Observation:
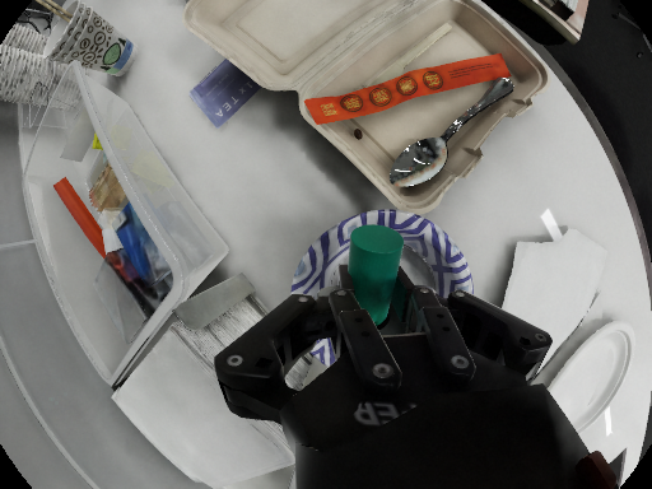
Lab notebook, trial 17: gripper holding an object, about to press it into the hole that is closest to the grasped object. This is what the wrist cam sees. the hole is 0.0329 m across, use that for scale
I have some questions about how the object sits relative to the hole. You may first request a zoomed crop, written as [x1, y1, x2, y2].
[260, 190, 440, 370]
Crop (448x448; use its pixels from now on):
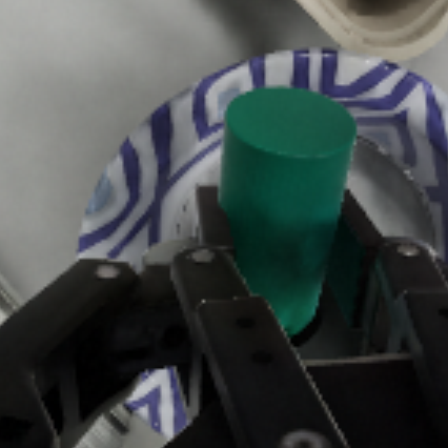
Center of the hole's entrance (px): (266, 318)
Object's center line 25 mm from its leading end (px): (274, 232)
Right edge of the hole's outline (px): (322, 306)
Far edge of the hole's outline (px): (259, 284)
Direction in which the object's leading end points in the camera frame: [-0.03, 0.84, 0.55]
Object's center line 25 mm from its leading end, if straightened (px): (247, 225)
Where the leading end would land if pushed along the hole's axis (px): (266, 318)
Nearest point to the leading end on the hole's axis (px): (262, 298)
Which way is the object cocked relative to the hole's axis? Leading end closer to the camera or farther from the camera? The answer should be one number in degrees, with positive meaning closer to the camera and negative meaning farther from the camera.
-10
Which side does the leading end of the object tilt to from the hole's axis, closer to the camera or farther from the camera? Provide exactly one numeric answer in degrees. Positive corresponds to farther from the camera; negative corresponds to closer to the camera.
10
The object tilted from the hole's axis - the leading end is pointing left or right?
Left
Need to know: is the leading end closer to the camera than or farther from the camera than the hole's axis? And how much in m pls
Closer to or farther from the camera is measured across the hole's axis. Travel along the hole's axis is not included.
0.0004 m closer
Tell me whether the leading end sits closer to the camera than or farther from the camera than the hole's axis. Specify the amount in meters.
0.0004 m closer
